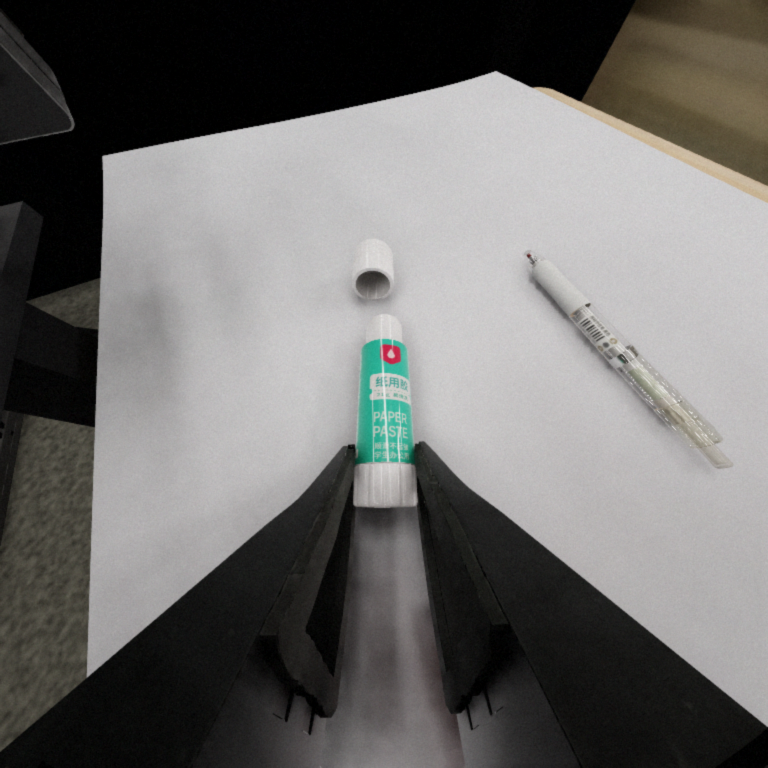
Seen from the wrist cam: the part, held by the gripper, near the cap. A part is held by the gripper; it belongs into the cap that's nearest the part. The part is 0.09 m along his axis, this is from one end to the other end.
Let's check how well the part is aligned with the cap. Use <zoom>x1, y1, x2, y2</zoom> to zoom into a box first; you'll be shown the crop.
<zoom>250, 240, 480, 470</zoom>
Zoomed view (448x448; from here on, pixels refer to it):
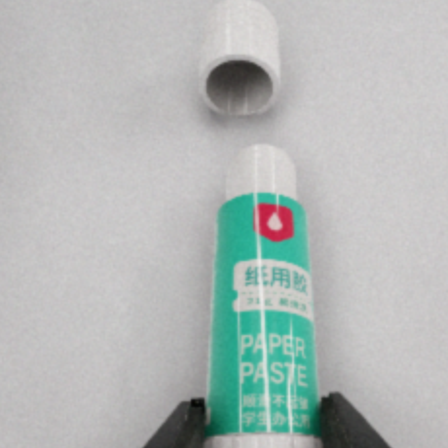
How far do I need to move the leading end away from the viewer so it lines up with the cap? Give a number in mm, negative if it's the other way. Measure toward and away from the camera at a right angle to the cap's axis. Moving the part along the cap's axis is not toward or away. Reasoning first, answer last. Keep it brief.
Leading end at [261, 165], cap at [239, 89]
Gap along the axis ≈ 28.0 mm
Pushed straight in, it lands at [260, 94]
Its miss has a component of 5.0 px away from the viewer
Scale that way ≈ 2.55 px/mm
Offset = 5.0 / 2.55 = 2.0 mm
So: -2.0
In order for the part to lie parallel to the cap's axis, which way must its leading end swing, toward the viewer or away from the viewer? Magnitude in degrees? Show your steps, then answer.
If it were straight, the part would be seen about 51° from end-on
It's seen about 49° from end-on
Its back end leans 51 - 49 = 2° toward the viewer, so its leading end points away from the viewer
So: toward, 2 degrees
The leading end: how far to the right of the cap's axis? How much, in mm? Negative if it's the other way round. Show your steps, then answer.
Leading end at [261, 165], cap at [239, 89]
Gap along the axis ≈ 28.0 mm
Pushed straight in, it lands at [260, 94]
Its miss has a component of 21.2 px to the right
Scale that way ≈ 3.19 px/mm
Offset = 21.2 / 3.19 = 6.6 mm
So: 6.6
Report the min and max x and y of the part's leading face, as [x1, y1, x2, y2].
[230, 143, 291, 185]
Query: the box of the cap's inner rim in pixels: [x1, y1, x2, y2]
[205, 59, 273, 114]
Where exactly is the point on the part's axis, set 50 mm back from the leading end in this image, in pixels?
[262, 328]
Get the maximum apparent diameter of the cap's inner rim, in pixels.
67 px
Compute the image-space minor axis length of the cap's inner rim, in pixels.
54 px
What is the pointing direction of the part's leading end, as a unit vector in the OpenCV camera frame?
[-0.01, -0.89, 0.45]
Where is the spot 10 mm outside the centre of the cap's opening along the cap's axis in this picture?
[238, 113]
